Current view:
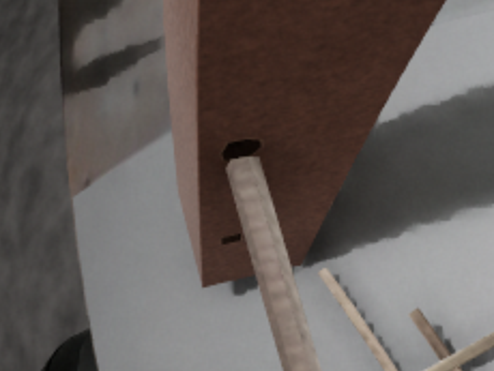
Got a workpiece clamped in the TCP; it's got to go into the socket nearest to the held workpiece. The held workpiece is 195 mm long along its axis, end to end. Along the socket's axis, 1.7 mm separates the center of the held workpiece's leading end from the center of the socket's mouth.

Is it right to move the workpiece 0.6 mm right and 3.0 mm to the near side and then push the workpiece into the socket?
Yes. It's already straight, so go ahead.
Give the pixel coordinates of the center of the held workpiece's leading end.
[242, 165]
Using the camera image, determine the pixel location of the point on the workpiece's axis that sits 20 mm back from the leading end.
[269, 256]
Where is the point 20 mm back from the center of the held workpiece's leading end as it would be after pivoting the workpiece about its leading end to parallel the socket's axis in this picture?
[269, 256]
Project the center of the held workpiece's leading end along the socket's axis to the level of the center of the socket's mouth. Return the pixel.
[240, 158]
